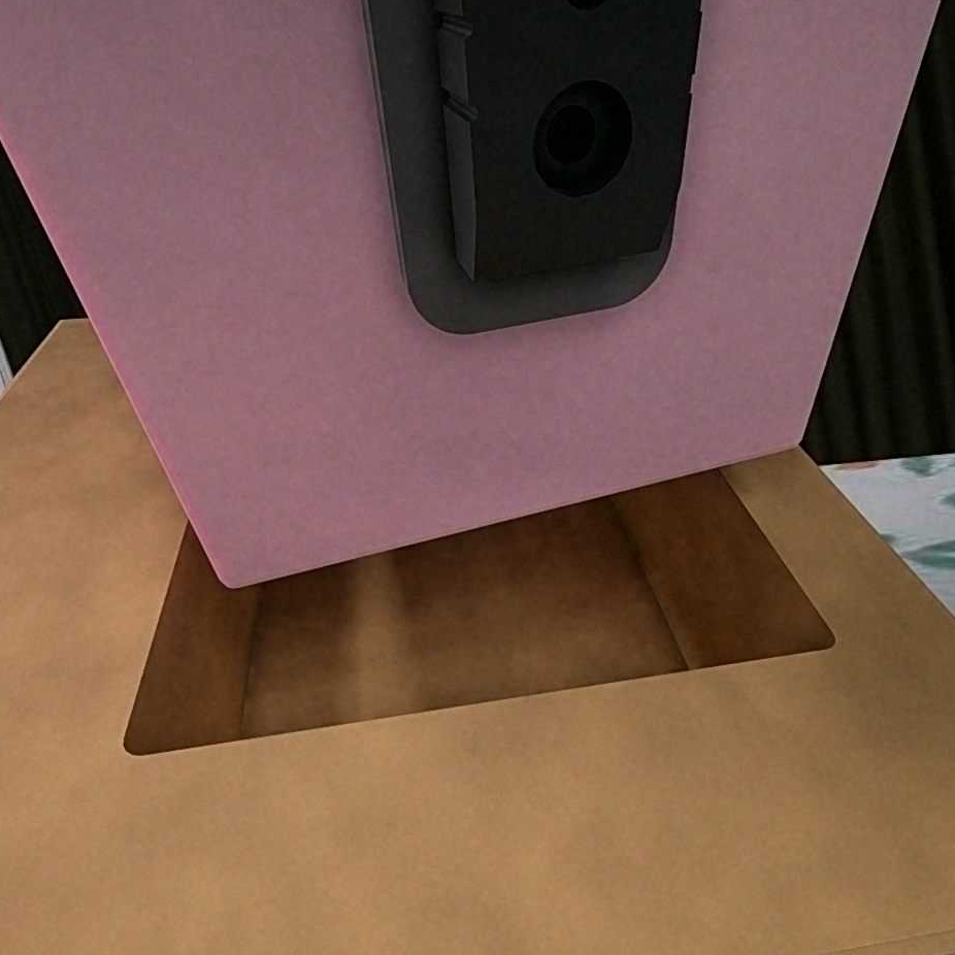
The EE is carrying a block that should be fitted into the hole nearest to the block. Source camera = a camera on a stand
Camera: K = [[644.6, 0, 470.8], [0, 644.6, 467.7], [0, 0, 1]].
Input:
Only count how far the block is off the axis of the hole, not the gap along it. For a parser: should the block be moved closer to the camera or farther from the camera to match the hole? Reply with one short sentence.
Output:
It should be moved closer to the camera.

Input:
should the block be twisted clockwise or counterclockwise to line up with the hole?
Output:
clockwise

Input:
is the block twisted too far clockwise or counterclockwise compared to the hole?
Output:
counterclockwise

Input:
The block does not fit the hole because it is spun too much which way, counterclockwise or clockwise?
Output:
counterclockwise

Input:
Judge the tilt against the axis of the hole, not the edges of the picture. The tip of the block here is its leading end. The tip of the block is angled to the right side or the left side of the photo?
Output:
It is angled to the right side.

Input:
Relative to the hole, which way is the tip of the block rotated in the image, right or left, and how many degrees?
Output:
Right, 5 degrees

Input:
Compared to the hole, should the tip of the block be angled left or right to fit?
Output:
Left.
